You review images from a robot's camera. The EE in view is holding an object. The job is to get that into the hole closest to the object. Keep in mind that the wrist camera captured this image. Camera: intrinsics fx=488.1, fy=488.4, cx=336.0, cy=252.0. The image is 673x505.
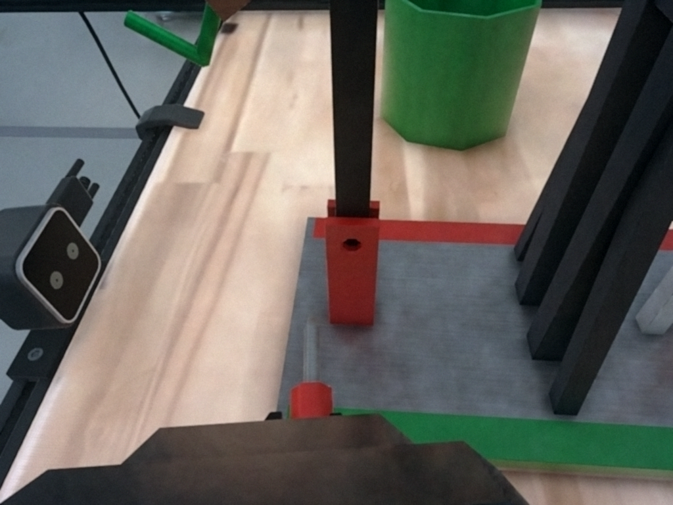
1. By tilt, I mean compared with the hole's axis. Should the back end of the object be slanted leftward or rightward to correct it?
It should be slanted leftward.
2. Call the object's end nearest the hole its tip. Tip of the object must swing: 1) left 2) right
2
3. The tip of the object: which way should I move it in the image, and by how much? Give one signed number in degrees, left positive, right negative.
-6°
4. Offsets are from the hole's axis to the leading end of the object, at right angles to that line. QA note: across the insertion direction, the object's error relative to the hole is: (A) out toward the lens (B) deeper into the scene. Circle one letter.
B
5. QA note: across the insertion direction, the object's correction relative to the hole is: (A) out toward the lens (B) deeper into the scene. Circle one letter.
A
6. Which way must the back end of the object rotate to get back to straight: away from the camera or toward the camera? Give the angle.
Away from the camera, 4°
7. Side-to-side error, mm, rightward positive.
-13.2 mm
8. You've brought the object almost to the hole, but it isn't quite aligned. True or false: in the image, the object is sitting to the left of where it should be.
True
